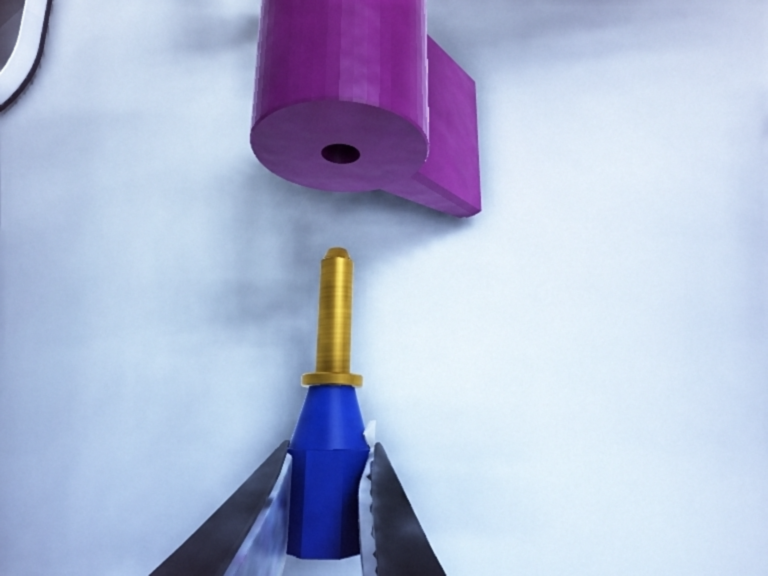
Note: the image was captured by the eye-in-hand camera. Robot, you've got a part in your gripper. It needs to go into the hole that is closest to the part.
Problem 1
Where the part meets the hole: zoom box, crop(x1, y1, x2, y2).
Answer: crop(90, 40, 440, 390)
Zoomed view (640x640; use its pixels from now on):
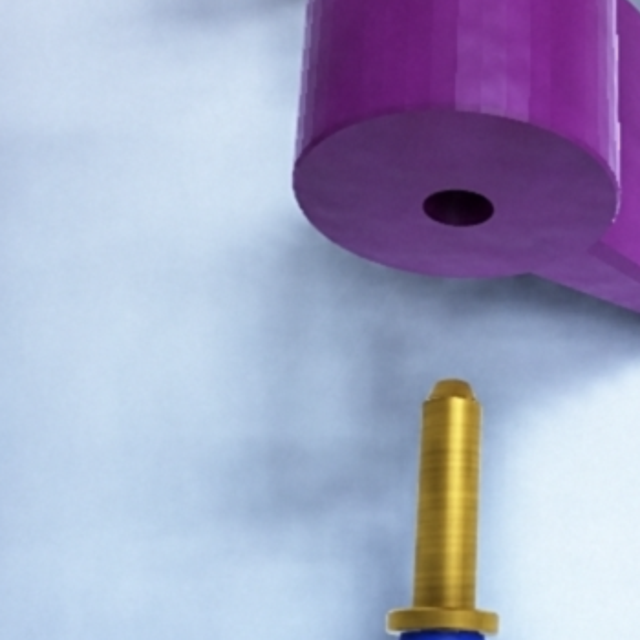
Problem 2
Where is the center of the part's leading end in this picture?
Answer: (452,383)
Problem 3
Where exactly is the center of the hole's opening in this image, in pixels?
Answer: (458,208)
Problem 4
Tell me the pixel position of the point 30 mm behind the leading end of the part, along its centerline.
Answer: (443,609)
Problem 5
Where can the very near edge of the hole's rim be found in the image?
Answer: (459,189)
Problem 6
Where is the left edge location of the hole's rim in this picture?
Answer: (422,206)
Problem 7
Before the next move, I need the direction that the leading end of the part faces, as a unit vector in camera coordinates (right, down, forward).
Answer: [0.01, -0.96, 0.27]
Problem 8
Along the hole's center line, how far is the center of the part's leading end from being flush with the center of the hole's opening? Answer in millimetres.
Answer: 17.2 mm
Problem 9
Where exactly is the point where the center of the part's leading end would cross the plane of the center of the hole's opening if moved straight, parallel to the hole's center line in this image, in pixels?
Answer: (456,266)
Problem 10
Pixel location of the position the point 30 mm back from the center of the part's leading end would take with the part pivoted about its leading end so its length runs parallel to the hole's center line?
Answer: (446,610)
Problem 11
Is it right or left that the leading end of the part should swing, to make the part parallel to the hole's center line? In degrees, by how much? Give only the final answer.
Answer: left, 1°
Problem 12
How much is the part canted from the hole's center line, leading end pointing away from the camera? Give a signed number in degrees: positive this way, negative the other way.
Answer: 2
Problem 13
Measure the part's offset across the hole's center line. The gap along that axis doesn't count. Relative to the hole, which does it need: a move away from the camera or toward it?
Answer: toward
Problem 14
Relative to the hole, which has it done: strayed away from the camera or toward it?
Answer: away
